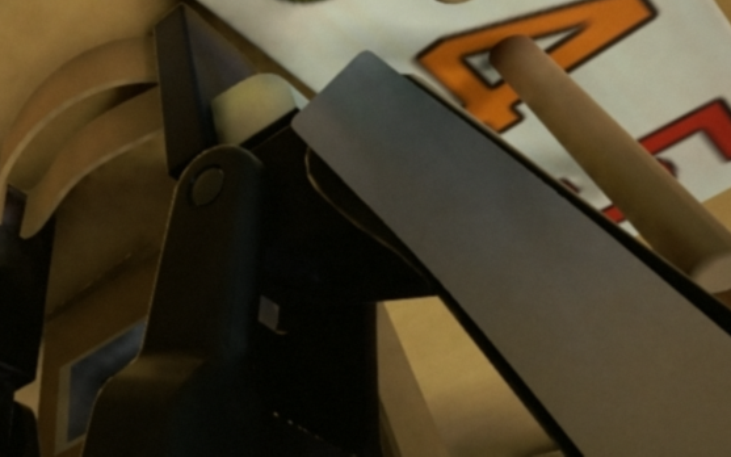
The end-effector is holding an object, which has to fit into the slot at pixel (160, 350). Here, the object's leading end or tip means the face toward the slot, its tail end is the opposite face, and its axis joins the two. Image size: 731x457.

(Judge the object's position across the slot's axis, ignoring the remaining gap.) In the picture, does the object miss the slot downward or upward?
It misses upward in the picture.

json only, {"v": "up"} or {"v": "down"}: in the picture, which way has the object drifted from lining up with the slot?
{"v": "up"}

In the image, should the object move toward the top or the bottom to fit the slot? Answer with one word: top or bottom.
bottom
